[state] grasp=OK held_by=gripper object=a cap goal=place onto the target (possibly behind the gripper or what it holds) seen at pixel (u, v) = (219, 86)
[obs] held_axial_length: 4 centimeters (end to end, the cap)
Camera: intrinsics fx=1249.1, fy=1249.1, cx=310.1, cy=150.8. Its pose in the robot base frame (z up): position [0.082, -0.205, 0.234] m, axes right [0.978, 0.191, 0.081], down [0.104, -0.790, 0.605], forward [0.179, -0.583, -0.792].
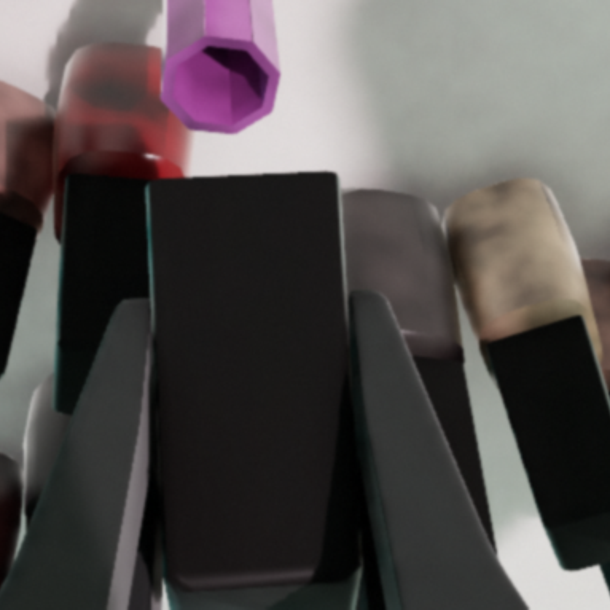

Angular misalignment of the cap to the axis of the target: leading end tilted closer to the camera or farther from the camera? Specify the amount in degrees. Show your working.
If it were straight, the cap would be seen about 41° from end-on
It's seen about 56° from end-on
Its tail end leans 56 - 41 = 15° farther from the camera, so its leading end points closer to the camera
Final answer: 15° closer
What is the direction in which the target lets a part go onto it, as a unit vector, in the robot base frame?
[0.00, 0.00, -1.00]
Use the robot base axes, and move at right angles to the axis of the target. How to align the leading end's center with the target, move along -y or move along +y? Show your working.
Move right ≈ -2.0 mm, along [0.98, 0.19, 0.00]
Move farther from the camera ≈ 0.4 mm, along [0.19, -0.98, 0.00]
y: -2.0 × 0.19 + 0.4 × -0.98 = -0.8 mm
Final answer: -y
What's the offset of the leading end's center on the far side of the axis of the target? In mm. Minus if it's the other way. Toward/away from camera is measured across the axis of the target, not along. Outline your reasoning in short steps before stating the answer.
Leading end at (244, 229), target at (219, 86)
Gap along the axis ≈ 27.5 mm
Pushed straight on, it lands at (235, 83)
Its miss has a component of 2.4 px closer to the camera
Scale that way ≈ 6.7 px/mm
Offset = 2.4 / 6.7 = 0.4 mm
Final answer: -0.4
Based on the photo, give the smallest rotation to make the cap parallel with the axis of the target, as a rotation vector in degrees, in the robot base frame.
[-15, -3, 0]
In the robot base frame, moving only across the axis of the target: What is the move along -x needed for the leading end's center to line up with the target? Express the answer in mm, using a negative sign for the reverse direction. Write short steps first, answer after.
Move right ≈ -2.0 mm, along [0.98, 0.19, 0.00]
Move farther from the camera ≈ 0.4 mm, along [0.19, -0.98, 0.00]
x: -2.0 × 0.98 + 0.4 × 0.19 = -1.9 mm
Final answer: 1.9
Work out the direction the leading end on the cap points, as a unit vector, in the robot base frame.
[-0.05, 0.26, -0.96]
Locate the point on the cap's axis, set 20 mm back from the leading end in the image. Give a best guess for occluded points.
(253, 401)
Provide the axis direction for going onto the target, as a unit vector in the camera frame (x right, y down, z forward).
[-0.08, -0.60, 0.79]
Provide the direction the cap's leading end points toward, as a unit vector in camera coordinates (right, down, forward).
[-0.08, -0.80, 0.60]
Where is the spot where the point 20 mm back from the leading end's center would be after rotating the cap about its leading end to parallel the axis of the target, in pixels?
(253, 369)
